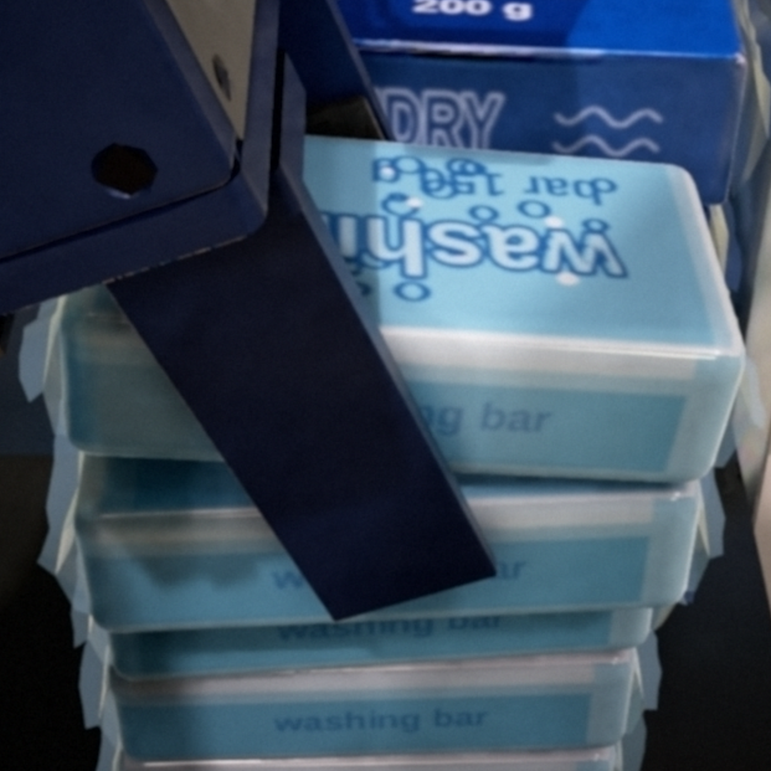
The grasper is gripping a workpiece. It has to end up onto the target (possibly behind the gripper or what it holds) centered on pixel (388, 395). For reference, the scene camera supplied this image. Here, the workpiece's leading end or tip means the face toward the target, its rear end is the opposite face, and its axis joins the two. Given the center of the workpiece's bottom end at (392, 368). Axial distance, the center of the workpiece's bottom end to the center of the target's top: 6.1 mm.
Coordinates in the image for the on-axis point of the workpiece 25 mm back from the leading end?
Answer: (409, 244)
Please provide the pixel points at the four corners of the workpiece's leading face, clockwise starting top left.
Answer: (109, 256), (654, 293), (703, 490), (69, 460)
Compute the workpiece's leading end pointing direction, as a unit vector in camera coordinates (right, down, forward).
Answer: [-0.15, 0.78, 0.61]
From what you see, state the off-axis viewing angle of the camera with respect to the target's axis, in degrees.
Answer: 48°
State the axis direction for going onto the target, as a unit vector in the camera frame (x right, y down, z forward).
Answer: [-0.05, 0.78, 0.62]
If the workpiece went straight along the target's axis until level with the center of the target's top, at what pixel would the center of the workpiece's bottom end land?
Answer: (392, 396)
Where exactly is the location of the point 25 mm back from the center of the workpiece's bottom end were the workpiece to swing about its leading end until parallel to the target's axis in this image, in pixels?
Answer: (392, 243)
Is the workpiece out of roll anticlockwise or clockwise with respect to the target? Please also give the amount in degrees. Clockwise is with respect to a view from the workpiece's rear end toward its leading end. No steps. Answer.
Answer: clockwise, 1°
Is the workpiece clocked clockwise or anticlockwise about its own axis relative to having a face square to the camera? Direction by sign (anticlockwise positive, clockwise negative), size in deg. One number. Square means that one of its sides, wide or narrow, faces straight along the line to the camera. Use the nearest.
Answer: 7
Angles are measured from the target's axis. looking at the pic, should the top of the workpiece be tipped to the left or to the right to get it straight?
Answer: left
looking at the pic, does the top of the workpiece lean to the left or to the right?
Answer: right
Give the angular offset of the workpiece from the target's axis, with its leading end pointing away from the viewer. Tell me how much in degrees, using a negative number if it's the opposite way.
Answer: 0
